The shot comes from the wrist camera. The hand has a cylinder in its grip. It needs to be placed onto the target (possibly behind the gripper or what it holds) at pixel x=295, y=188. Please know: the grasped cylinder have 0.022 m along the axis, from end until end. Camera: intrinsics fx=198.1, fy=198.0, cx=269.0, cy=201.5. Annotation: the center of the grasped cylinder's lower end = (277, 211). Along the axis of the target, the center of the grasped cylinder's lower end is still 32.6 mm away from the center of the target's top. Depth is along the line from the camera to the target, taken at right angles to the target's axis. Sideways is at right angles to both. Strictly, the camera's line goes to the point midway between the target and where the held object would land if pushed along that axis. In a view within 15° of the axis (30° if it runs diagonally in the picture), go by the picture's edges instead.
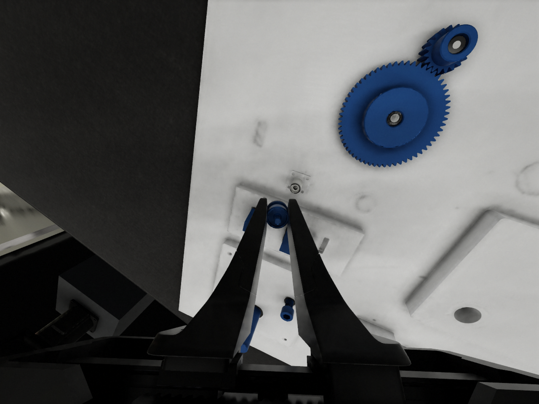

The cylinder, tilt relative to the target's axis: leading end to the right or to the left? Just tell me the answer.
left
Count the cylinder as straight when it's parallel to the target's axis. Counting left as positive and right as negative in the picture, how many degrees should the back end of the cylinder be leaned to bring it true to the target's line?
8°
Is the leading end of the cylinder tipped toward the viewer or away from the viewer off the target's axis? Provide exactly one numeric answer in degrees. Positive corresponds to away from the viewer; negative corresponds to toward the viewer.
15
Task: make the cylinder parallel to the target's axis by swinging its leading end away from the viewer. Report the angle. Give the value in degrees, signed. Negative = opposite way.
-15
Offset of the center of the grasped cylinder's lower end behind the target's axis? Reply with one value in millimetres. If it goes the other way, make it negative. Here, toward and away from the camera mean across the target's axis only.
7.5
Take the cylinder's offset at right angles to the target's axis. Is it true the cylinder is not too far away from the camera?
No
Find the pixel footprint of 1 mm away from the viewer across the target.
1.2
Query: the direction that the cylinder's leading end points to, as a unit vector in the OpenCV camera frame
[0.03, -0.21, 0.98]
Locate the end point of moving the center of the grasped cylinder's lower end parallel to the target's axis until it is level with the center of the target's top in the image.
(286, 194)
